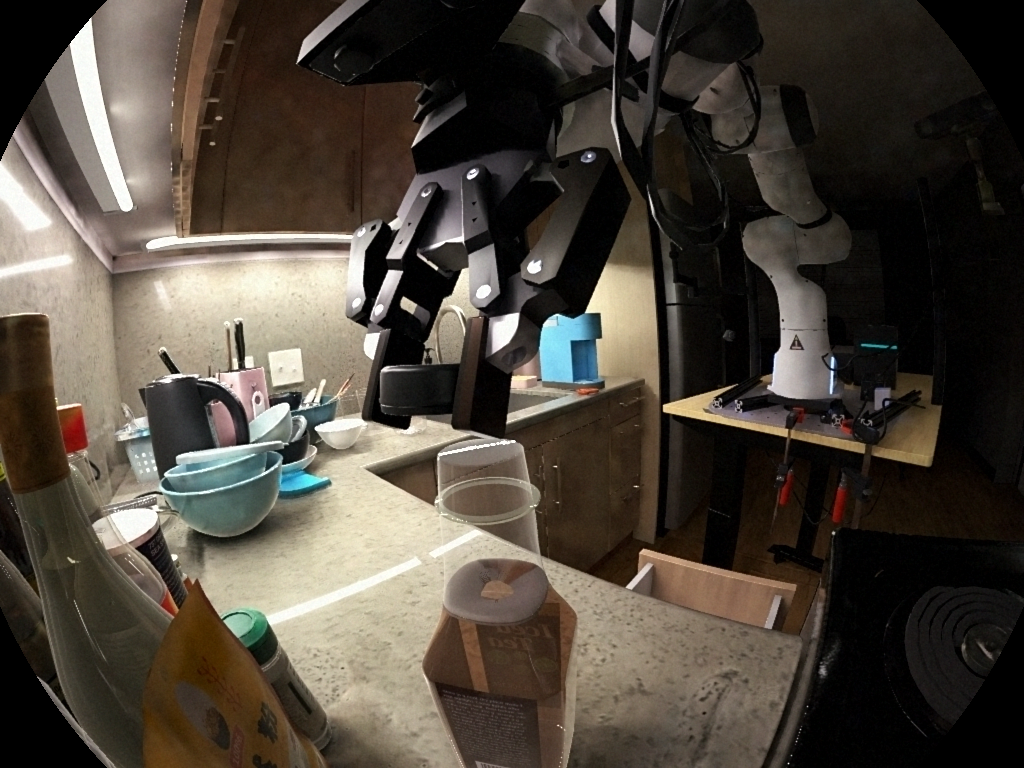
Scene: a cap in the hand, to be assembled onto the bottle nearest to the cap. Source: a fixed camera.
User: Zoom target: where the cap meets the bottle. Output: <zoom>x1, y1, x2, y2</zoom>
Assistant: <zoom>330, 220, 640, 530</zoom>
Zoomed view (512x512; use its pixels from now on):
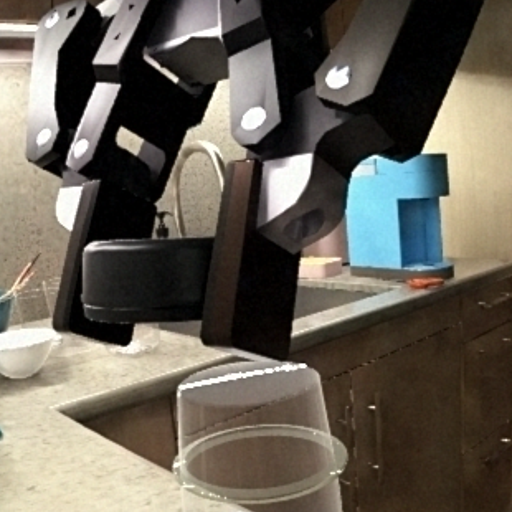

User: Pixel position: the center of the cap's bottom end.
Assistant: (172, 311)

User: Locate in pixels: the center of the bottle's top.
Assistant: (248, 380)

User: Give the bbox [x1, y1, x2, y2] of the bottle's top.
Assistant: [177, 359, 319, 405]

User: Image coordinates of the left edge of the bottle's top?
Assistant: (176, 388)

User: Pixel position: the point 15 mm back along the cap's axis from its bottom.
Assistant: (169, 244)

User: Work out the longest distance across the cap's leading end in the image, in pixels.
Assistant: 176 px

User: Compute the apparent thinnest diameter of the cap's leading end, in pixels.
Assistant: 19 px

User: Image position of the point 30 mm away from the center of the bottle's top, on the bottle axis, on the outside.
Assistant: (234, 240)

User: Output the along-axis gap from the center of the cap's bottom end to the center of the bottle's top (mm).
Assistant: 14.7 mm

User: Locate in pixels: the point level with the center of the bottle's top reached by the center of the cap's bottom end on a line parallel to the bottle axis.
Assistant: (180, 374)

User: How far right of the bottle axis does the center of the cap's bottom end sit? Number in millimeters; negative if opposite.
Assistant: -14.8

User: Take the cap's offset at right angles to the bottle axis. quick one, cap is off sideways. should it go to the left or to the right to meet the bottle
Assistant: to the right

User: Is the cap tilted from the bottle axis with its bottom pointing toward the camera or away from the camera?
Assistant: Toward

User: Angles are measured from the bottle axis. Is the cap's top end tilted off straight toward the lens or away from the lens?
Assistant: Away from the lens, 5 degrees.

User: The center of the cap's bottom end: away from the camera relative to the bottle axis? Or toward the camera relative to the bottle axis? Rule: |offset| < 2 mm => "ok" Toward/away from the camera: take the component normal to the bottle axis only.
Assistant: Away

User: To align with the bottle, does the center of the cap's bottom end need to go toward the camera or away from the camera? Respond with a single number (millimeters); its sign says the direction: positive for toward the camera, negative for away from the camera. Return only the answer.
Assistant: 9.6

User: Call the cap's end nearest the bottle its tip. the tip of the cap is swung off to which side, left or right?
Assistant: left

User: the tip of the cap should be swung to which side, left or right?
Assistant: right
